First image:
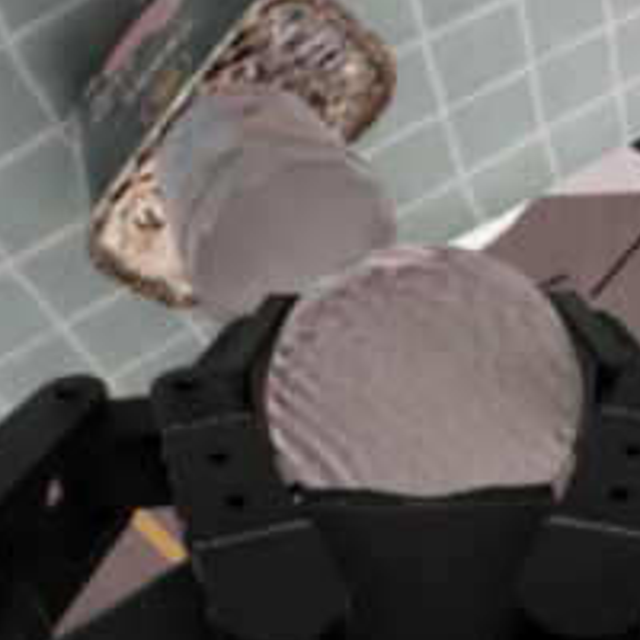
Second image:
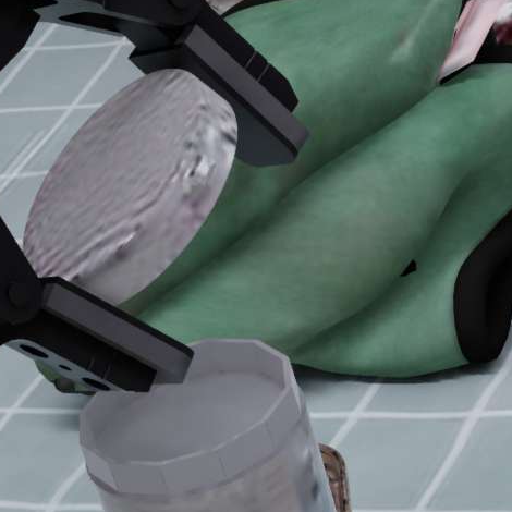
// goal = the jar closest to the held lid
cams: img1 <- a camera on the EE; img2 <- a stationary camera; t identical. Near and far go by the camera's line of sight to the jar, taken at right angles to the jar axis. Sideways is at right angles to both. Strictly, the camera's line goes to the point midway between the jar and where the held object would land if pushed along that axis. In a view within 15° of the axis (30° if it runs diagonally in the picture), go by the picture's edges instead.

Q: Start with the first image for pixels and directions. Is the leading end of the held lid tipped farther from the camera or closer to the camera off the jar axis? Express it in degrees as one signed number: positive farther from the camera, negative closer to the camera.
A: +25.6
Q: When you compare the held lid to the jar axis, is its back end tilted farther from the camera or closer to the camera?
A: closer
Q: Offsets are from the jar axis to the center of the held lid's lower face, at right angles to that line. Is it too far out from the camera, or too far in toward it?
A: Too far out from the camera, 3 mm.
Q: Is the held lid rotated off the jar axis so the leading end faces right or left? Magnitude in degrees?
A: 17.7° right
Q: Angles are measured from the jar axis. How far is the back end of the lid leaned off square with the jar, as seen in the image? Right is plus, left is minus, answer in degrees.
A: -17.7°
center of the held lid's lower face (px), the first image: (423, 382)
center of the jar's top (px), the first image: (298, 257)
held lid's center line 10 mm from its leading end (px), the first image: (424, 413)
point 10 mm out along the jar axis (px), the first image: (314, 283)
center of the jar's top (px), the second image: (184, 400)
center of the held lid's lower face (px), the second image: (146, 203)
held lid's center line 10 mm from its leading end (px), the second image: (111, 177)
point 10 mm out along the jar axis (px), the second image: (171, 361)
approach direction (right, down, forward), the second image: [0.27, 0.83, 0.49]
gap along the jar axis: 45 mm
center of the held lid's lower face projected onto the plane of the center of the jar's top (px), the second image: (206, 381)
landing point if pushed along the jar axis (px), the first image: (329, 249)
